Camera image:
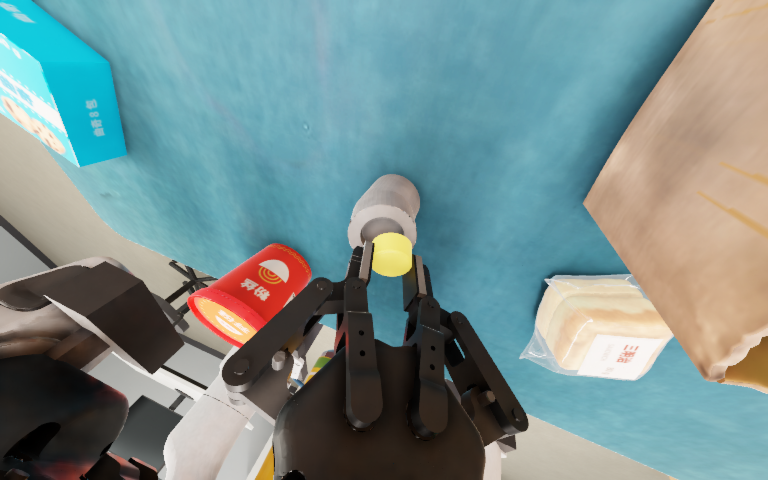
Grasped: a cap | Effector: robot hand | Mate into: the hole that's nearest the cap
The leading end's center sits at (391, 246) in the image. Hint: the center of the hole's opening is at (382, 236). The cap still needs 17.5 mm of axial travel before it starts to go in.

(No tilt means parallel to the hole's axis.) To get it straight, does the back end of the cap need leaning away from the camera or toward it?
Toward the camera
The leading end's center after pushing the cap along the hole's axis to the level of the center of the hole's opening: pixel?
(391, 234)
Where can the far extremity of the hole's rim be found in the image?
(382, 254)
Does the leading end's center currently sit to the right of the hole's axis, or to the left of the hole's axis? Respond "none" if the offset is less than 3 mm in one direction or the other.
Right
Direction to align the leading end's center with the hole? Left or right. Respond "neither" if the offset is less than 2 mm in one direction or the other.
Left
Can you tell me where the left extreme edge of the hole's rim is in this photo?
(360, 236)
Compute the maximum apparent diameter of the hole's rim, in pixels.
44 px
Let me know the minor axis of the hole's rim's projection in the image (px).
37 px
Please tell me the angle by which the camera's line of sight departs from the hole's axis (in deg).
32.8°
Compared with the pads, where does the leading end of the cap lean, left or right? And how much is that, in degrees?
Left, 1.1°
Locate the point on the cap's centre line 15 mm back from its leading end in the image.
(390, 262)
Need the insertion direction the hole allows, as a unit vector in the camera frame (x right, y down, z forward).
[0.01, -0.55, 0.83]
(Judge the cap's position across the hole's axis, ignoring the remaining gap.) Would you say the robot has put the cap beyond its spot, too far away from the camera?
No
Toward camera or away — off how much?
2.0 mm toward the camera.
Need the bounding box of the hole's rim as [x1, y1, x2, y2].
[360, 217, 404, 254]
